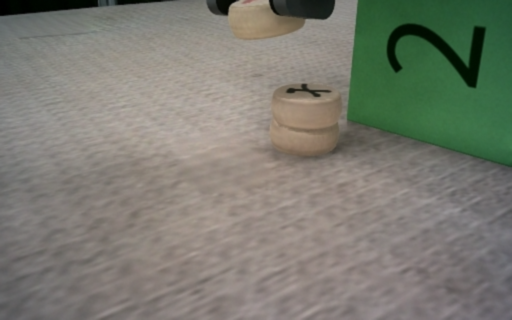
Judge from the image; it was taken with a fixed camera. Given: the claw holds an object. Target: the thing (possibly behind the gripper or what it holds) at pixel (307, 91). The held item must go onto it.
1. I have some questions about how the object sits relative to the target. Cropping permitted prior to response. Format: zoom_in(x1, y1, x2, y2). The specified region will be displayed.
zoom_in(140, 0, 370, 230)
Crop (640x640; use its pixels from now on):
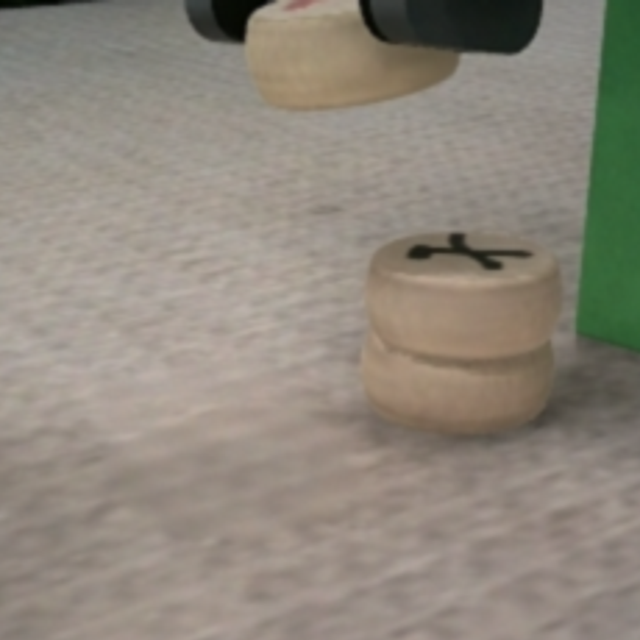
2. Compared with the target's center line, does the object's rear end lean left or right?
Left
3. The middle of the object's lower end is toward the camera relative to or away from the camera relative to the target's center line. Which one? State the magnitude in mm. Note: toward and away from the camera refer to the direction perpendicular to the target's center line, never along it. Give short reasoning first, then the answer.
Lower end at (360,86), target at (464,253)
Gap along the axis ≈ 20.8 mm
Pushed straight on, it lands at (360,258)
Its miss has a component of 5.9 px toward the camera
Scale that way ≈ 2.29 px/mm
Offset = 5.9 / 2.29 = 2.6 mm
So: 2.6 mm toward
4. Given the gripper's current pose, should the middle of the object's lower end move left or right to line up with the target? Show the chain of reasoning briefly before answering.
Lower end at (360,86), target at (464,253)
Gap along the axis ≈ 20.8 mm
Pushed straight on, it lands at (360,258)
Its miss has a component of 103.7 px left
Scale that way ≈ 8.14 px/mm
Offset = 103.7 / 8.14 = 12.7 mm
So: Right
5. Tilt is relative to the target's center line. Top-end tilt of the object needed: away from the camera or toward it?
The top end needs tilting 2° away from the camera.
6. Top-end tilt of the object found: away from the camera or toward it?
The top end is tilted 2° toward the camera.
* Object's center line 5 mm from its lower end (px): (353,42)
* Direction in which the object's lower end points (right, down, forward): [0.16, 0.89, 0.43]
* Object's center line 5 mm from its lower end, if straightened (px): (360,41)
